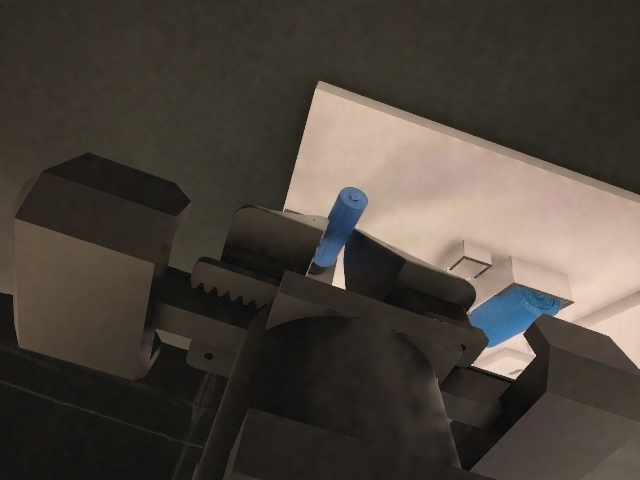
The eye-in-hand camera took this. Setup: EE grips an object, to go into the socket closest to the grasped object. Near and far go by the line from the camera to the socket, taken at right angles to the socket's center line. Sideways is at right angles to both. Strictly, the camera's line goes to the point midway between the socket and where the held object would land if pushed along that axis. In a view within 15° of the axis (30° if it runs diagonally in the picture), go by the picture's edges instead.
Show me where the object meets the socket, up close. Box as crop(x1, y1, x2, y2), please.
crop(270, 200, 400, 330)
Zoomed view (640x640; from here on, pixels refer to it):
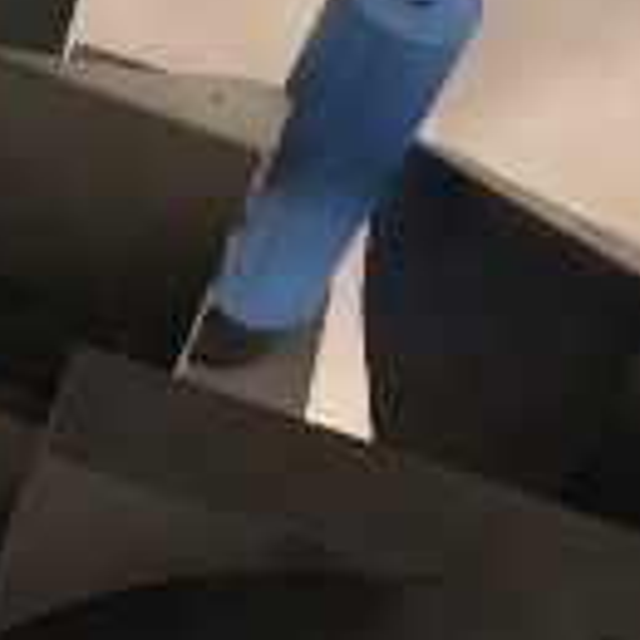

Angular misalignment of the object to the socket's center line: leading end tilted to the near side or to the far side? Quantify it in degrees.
5 degrees to the near side

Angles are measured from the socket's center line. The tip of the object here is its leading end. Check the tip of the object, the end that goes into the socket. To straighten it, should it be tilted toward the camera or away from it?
Away from it

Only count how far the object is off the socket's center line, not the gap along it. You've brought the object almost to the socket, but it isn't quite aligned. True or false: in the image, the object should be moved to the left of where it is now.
True

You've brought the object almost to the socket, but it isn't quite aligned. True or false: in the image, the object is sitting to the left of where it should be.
False
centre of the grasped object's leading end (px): [257, 281]
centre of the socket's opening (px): [218, 308]
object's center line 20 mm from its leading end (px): [313, 176]
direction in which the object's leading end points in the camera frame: [-0.30, 0.60, 0.74]
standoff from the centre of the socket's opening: 8.4 mm
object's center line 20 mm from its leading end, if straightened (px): [305, 186]
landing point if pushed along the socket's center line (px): [239, 316]
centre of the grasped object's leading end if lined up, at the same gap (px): [235, 273]
